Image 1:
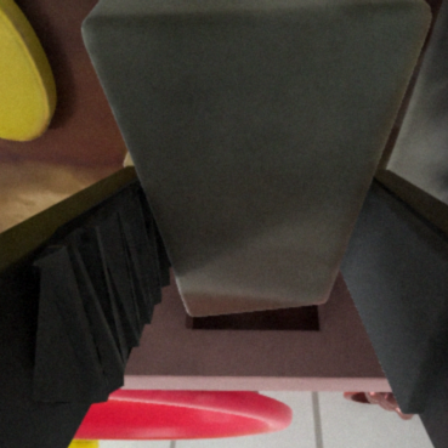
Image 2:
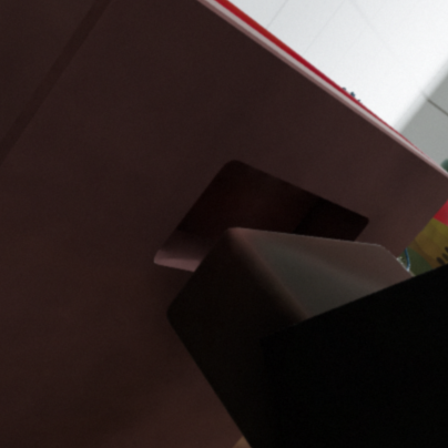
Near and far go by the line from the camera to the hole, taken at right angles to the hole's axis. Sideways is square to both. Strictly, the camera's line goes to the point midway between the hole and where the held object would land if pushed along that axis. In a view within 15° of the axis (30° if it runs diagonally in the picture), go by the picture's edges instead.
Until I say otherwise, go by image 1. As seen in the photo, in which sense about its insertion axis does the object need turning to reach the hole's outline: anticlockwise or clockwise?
clockwise
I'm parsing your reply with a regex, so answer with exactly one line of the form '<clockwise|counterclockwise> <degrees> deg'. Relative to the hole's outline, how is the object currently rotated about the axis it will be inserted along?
counterclockwise 7 deg
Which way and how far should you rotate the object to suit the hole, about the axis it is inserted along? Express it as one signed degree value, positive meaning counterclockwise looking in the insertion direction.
-7°
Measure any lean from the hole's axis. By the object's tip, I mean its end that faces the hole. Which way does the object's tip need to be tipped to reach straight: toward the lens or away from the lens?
Away from the lens, by 3°.
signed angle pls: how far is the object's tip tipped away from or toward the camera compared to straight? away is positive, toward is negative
-3°
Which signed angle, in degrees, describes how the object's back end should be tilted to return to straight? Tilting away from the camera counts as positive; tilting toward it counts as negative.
-3°
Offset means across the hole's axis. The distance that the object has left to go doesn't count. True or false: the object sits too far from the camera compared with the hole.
True
